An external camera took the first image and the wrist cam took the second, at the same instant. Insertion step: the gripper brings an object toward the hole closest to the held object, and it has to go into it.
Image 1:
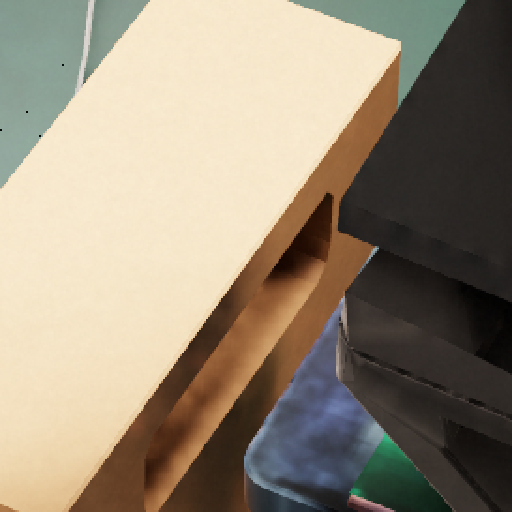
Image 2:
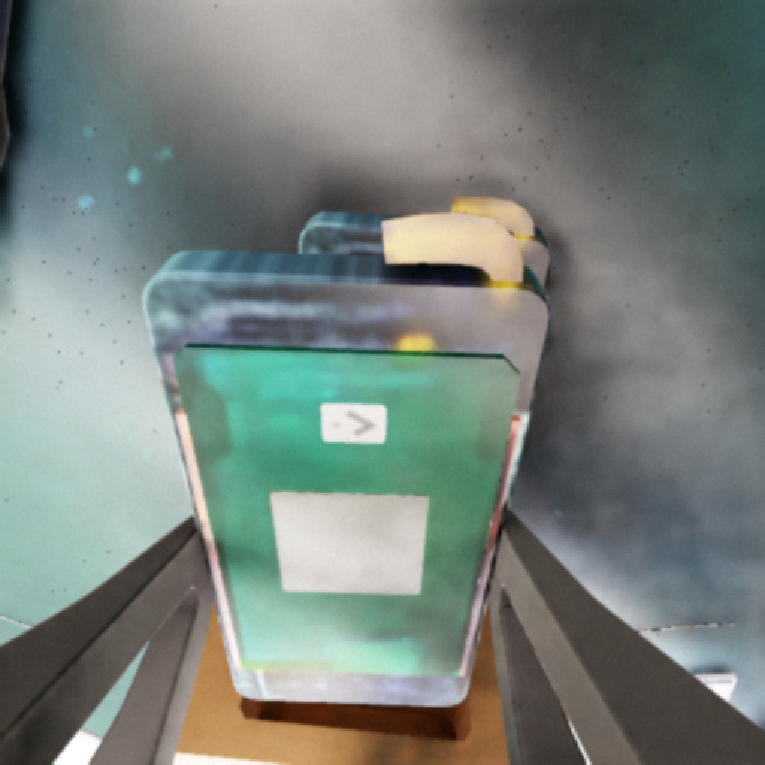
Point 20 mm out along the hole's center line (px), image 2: (358, 652)
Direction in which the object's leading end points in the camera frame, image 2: [-0.03, 0.83, 0.56]
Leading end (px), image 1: (315, 361)

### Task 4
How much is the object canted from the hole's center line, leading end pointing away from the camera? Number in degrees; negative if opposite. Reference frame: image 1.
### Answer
-0.6

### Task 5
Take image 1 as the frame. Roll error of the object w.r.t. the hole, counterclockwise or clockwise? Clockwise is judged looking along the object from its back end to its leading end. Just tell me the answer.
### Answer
Counterclockwise

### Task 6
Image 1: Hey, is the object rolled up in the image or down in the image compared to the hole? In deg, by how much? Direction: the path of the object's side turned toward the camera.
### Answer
Down, 3.3 deg
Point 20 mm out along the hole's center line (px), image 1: (362, 401)
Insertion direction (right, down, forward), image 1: [-0.89, -0.33, 0.31]

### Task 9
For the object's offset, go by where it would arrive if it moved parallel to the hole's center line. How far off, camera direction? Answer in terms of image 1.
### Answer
1.6 mm too close to the camera.
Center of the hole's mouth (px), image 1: (241, 353)
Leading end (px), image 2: (351, 681)
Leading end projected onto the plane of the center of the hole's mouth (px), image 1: (245, 334)
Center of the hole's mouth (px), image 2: (357, 692)
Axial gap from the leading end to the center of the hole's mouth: 11.6 mm

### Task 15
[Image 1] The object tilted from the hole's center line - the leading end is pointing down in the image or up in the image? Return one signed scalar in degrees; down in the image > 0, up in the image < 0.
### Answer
+0.4

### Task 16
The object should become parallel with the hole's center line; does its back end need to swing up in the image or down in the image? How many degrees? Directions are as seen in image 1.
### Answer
Down, 0.4 deg
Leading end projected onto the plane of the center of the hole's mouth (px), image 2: (351, 704)
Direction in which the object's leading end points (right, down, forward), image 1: [-0.90, -0.33, 0.30]
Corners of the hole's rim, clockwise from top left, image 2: (255, 649), (467, 670), (471, 742), (236, 717)
